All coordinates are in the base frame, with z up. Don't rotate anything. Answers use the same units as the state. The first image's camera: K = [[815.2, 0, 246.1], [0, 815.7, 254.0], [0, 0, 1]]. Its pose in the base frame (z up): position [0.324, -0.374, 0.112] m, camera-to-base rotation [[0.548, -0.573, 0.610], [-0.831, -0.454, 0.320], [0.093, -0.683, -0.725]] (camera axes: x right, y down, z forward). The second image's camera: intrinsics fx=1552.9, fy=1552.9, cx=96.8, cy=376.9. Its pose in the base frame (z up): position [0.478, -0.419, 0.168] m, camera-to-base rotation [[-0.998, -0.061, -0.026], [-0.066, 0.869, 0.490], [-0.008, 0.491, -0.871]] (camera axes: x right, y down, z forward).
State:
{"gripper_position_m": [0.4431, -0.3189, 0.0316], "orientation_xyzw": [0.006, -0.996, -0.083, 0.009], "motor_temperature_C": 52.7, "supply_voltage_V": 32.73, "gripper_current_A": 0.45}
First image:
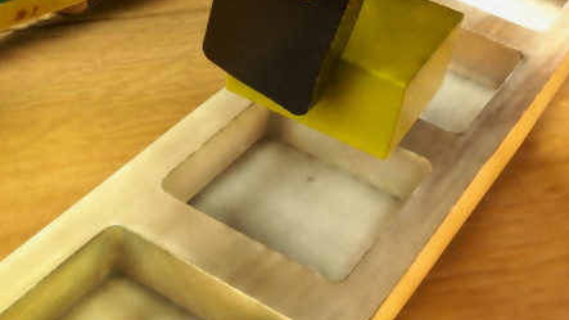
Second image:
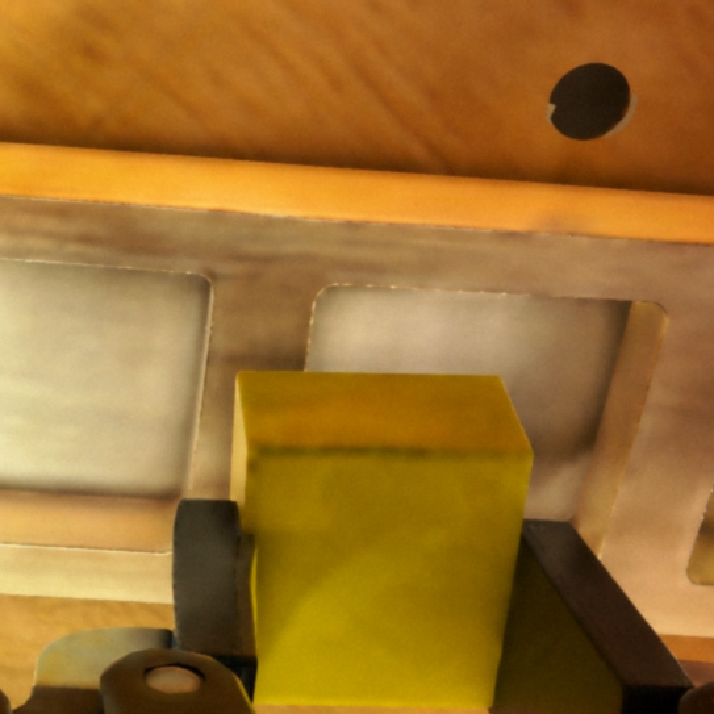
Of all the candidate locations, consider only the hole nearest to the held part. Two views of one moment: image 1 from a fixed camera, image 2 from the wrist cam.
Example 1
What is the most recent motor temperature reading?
52.7 C

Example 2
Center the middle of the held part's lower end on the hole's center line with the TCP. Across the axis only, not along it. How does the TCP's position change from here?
[-0.0137, -0.0022, 0.0000]

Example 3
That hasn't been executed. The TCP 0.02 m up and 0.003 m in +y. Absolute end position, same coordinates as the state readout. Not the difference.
[0.4431, -0.3159, 0.0516]
